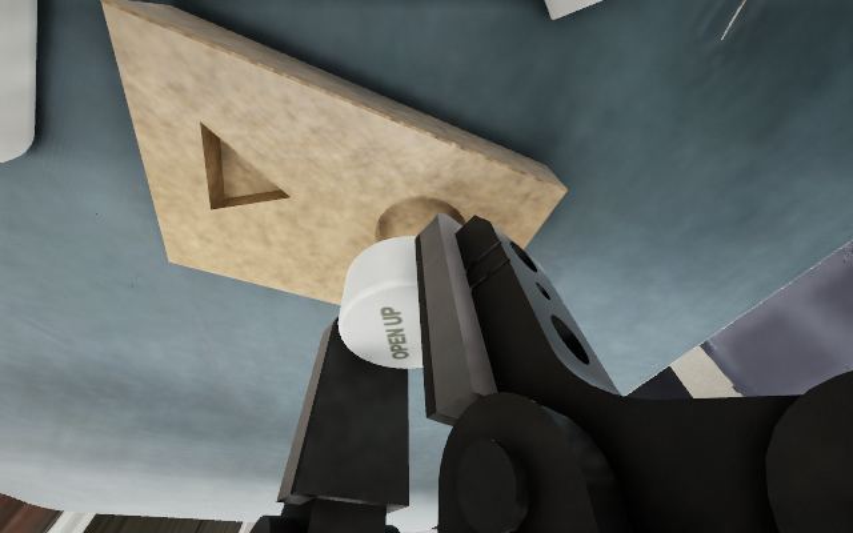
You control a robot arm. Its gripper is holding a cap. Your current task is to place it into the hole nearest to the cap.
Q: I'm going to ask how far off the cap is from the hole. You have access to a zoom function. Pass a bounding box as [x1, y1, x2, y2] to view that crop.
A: [220, 80, 570, 430]
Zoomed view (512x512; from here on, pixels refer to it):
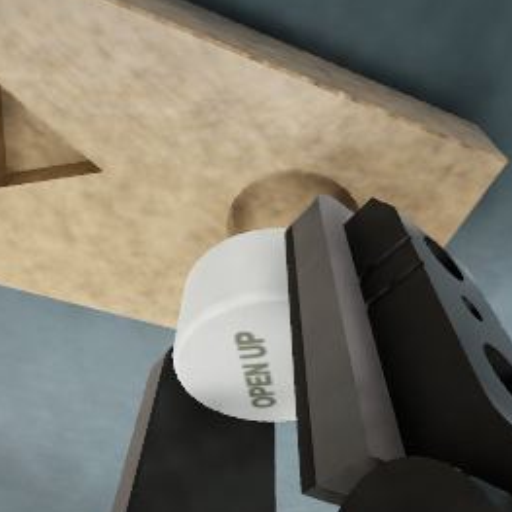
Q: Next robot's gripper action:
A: Swing the cap's tail end 5° left, pivoting on its leading end. Shift the cap 3 mm right and 7 mm farther from the camera. Then slide it straight in.
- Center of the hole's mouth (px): (294, 233)
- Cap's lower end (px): (277, 302)
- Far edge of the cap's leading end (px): (274, 358)
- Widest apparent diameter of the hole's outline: 137 px
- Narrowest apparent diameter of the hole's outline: 114 px
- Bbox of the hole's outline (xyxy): [226, 170, 363, 284]
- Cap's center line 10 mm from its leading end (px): (278, 348)
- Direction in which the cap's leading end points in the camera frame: [-0.07, -0.65, 0.76]
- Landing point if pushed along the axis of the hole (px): (285, 206)
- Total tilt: 5°
